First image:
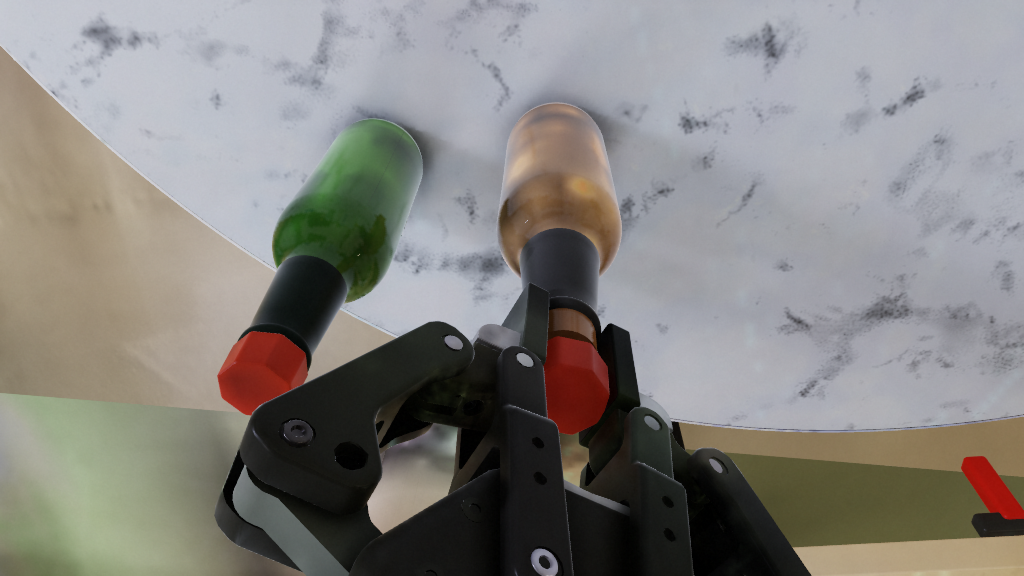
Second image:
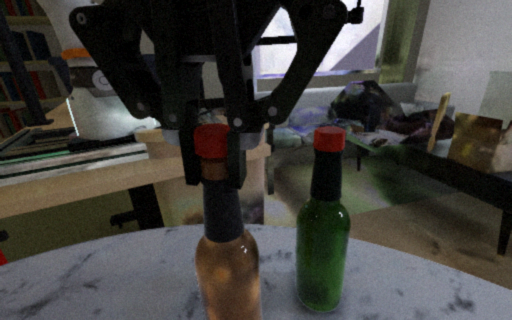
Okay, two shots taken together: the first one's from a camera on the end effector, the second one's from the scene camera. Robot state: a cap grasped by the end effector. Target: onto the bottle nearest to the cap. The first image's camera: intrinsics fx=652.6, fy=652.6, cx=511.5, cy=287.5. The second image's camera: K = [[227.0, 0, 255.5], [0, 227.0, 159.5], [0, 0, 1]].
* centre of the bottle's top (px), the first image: x=563, y=358
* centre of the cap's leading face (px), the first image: x=564, y=372
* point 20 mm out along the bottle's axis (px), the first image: x=565, y=405
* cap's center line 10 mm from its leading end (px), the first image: x=565, y=393
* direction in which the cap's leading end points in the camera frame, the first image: [0.05, -0.45, 0.89]
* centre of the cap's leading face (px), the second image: x=214, y=149
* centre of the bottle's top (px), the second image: x=216, y=157
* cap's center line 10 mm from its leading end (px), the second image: x=213, y=135
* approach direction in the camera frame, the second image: [0.04, 0.92, 0.38]
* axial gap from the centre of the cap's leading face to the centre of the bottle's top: 4.4 mm
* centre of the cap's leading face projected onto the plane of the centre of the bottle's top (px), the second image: x=215, y=156
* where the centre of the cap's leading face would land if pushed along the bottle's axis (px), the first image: x=563, y=362
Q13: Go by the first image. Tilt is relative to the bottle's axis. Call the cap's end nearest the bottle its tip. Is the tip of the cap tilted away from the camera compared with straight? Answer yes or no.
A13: yes
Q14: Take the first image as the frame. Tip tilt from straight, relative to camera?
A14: 6° away from the camera.
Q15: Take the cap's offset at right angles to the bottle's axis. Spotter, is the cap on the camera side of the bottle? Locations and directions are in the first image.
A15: No
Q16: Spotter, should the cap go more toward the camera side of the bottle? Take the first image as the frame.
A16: Yes
